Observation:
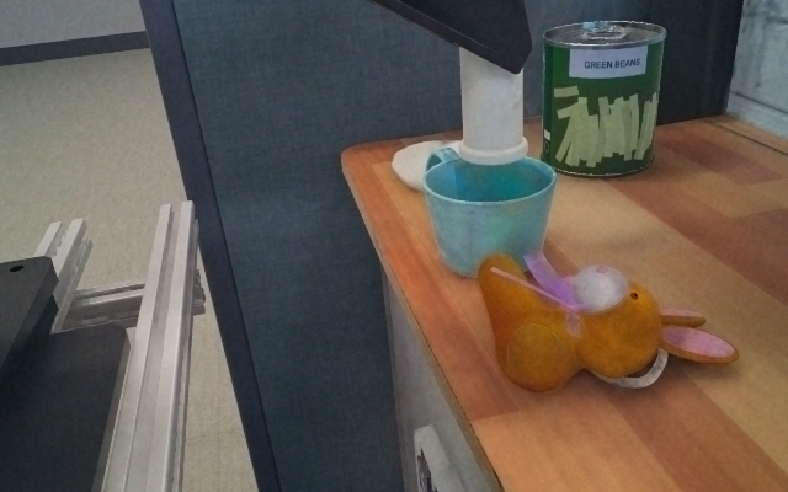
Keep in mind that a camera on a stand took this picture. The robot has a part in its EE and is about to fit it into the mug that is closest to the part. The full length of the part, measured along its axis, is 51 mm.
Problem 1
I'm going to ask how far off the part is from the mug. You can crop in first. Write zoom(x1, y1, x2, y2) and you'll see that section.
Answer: zoom(380, 0, 660, 280)
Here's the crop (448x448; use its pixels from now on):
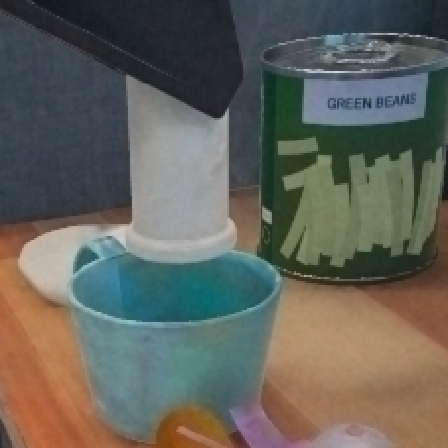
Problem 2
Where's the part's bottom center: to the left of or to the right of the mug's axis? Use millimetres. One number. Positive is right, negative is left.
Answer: 2.2
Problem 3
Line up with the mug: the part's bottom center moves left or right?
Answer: Left
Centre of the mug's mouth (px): x=173, y=281
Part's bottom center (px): x=180, y=244
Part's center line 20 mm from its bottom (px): x=179, y=173
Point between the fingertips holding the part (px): x=201, y=81
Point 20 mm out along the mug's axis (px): x=171, y=211
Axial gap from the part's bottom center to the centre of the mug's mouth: 10.3 mm
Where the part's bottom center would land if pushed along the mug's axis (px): x=181, y=280
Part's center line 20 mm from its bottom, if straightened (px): x=179, y=172
